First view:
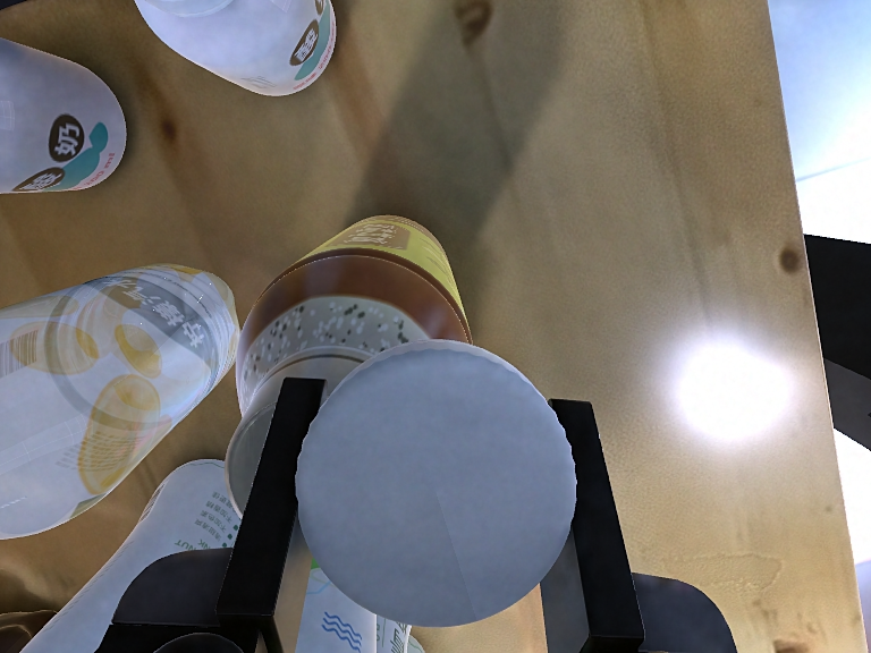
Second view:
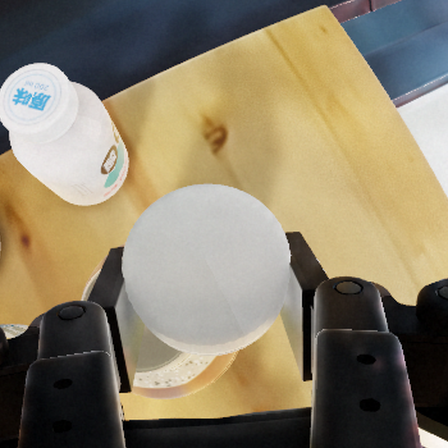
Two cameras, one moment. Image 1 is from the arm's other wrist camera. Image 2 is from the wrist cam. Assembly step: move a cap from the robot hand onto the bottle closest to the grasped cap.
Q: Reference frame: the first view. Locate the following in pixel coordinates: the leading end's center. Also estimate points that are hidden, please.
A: (435, 460)
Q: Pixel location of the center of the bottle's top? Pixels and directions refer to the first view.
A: (318, 477)
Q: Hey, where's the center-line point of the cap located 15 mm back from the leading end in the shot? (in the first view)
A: (436, 490)
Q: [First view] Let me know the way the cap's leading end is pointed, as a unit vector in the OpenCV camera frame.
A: [-0.01, -0.05, 1.00]
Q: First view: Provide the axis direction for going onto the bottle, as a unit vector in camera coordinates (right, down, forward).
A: [-0.02, -0.25, 0.97]
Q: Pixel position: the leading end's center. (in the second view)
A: (209, 278)
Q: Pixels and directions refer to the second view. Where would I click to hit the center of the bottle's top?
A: (138, 314)
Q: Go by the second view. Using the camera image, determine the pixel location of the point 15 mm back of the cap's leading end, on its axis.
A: (205, 260)
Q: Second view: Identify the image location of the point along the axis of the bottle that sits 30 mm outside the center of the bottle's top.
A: (116, 312)
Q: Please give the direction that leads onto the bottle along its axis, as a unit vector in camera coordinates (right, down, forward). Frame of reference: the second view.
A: [0.06, 0.12, 0.99]
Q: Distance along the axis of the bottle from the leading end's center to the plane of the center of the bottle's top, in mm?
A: 5.3 mm
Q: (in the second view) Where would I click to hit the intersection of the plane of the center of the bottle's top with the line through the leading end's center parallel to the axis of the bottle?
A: (209, 280)
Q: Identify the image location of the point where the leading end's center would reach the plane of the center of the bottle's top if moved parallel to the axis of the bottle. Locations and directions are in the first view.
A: (434, 445)
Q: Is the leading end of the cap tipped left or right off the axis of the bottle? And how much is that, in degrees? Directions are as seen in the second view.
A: Right, 2°
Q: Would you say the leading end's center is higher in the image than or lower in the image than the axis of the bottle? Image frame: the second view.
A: Higher
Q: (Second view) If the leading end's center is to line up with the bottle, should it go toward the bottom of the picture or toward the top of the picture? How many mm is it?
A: Down, 8.9 mm
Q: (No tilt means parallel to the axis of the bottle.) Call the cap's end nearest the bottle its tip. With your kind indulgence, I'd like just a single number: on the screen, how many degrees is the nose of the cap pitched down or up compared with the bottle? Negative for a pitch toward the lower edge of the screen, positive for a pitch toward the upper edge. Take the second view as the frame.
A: -11°
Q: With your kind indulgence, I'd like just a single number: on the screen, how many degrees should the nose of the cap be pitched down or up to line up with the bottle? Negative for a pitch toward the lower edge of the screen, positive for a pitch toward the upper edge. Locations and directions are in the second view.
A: +11°
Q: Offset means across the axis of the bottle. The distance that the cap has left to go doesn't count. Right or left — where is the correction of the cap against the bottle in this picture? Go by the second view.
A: Left
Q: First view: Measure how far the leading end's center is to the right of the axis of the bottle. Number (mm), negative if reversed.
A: 18.6
